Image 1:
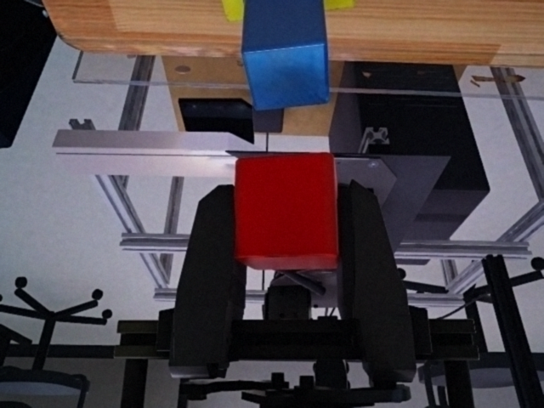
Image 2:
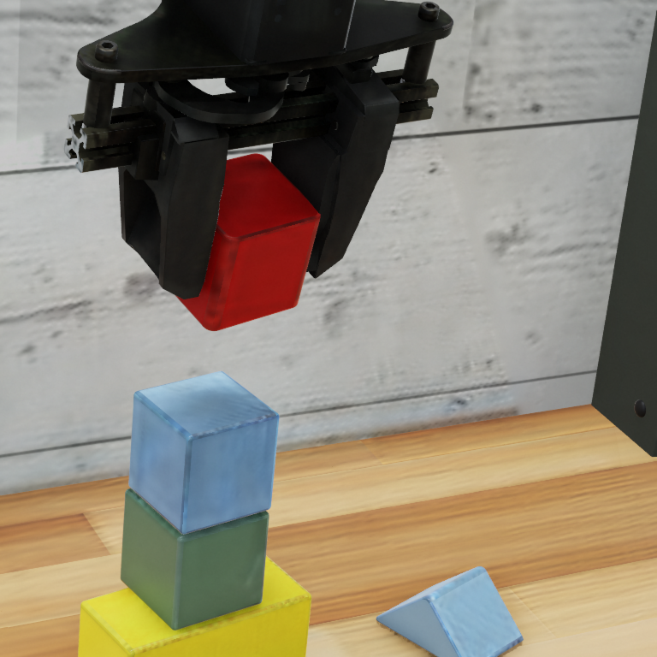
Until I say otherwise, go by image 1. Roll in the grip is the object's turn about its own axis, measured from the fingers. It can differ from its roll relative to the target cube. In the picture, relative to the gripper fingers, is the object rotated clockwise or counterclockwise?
It's rotated counterclockwise.

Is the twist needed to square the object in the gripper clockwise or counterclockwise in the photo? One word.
clockwise

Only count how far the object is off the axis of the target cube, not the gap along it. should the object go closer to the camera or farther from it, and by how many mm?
closer to the camera, 5 mm

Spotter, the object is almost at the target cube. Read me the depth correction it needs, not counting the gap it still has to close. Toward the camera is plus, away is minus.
+5 mm

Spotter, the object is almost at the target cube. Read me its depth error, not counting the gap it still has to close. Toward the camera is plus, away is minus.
-5 mm

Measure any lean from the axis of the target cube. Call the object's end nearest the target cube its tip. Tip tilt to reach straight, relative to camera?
15° away from the camera.

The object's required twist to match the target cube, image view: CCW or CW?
CW

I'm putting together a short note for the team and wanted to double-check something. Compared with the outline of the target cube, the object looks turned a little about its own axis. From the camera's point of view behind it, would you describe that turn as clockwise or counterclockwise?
Counterclockwise

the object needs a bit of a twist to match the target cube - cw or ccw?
cw
